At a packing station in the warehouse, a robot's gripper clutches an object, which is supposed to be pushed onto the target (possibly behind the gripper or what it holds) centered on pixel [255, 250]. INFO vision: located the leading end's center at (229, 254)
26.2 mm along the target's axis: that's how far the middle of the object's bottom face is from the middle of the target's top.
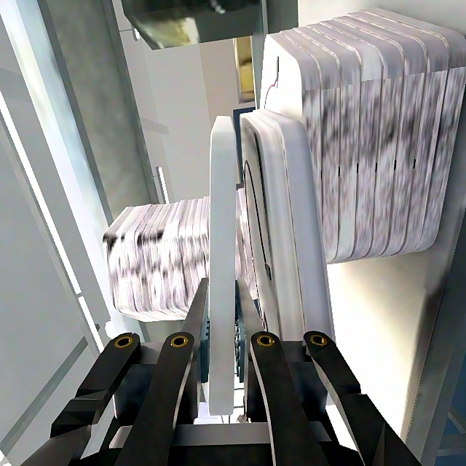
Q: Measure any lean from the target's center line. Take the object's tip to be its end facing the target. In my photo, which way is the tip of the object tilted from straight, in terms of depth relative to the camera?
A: Away from the camera
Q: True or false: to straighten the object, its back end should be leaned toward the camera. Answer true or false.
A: false
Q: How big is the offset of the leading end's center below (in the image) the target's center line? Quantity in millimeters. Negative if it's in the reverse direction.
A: 0.5
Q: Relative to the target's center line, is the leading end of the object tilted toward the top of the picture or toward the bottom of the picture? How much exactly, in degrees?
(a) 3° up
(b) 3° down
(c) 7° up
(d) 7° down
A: d
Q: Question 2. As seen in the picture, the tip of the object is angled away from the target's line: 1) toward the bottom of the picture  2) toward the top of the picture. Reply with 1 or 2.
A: 1
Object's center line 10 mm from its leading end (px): (219, 254)
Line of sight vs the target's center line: 87°
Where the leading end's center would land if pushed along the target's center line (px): (255, 251)
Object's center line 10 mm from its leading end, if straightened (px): (219, 255)
